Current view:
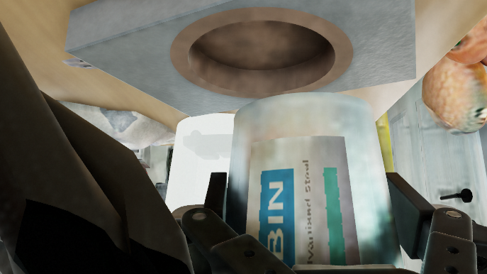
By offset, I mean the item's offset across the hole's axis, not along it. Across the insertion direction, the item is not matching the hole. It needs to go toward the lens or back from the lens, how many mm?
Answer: Toward the lens, 10.2 mm.
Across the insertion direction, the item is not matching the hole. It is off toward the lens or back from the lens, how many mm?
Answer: Back from the lens, 10.2 mm.
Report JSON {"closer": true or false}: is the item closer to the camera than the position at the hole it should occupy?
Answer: {"closer": false}
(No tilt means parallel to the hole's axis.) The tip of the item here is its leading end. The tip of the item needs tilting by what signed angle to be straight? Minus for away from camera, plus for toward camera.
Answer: -1.8°
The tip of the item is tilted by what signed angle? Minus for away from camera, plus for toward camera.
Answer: +1.8°
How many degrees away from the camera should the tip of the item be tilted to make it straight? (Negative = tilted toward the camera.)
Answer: 1.8°
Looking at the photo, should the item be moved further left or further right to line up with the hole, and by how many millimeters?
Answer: Further left, 18.6 mm
